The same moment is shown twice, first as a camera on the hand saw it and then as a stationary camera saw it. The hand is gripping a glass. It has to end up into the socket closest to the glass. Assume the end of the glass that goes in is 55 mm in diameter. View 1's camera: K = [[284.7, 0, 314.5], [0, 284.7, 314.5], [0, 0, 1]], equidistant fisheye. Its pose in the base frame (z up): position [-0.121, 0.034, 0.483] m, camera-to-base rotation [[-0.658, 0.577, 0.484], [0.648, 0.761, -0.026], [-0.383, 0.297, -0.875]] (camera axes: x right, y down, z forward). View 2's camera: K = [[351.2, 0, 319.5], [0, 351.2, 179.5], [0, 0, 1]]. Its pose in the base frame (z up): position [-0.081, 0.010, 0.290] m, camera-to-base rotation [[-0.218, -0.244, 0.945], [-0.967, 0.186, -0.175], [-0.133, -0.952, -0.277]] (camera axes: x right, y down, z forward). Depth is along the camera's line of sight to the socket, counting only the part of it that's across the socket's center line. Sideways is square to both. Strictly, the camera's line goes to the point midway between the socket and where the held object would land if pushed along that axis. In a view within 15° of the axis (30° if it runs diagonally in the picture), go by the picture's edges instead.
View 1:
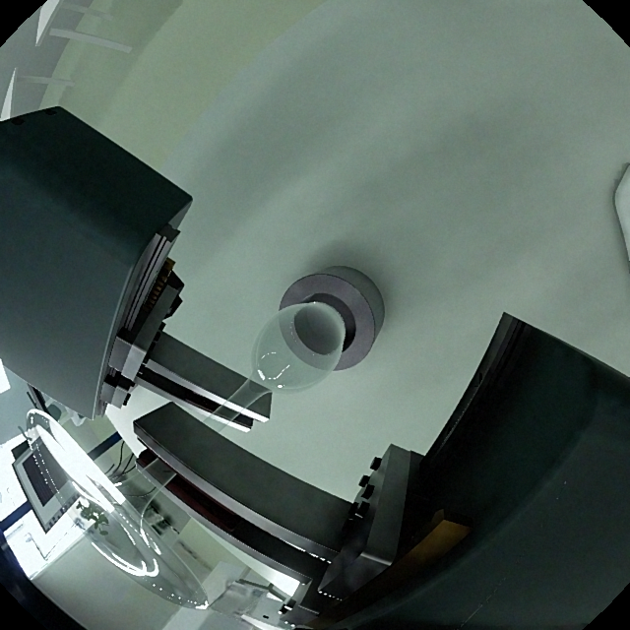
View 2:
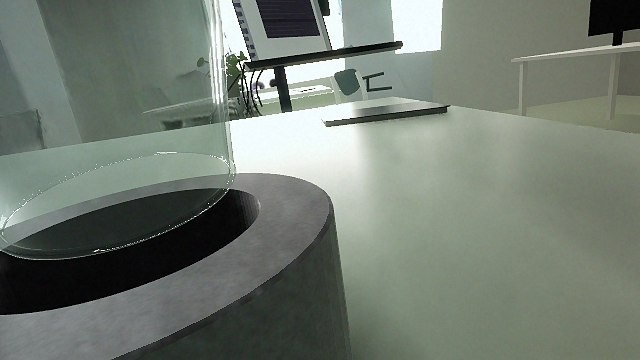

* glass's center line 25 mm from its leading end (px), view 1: (309, 337)
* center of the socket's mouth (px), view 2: (132, 230)
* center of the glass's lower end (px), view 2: (129, 192)
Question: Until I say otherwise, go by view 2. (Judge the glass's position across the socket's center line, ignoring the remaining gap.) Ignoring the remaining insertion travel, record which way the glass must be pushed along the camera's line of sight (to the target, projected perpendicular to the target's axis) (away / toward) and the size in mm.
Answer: Toward, 2.9 mm
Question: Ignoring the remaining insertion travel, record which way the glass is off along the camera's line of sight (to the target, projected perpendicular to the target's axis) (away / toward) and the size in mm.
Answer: Away, 2.9 mm
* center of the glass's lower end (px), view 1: (317, 330)
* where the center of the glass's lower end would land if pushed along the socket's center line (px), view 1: (320, 326)
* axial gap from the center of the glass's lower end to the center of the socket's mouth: 8.0 mm
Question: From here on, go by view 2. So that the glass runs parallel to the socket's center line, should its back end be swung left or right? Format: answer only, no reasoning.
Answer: right
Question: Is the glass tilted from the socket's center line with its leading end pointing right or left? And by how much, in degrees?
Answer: 2.9° right
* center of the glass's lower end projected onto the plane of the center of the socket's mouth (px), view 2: (139, 224)
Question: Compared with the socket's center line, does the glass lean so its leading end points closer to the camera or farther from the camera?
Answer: farther
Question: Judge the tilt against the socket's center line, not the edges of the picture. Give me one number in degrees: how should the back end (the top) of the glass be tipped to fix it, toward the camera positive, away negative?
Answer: -9.7°
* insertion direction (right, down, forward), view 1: [0.38, -0.30, 0.87]
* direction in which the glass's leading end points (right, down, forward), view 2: [0.09, 0.90, 0.44]
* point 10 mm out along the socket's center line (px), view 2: (119, 188)
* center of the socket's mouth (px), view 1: (323, 325)
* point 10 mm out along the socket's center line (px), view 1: (319, 329)
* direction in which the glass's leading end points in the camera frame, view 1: [0.27, -0.18, 0.95]
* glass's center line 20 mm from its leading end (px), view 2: (98, 107)
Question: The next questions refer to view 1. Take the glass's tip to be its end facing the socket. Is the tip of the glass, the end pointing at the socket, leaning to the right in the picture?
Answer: No
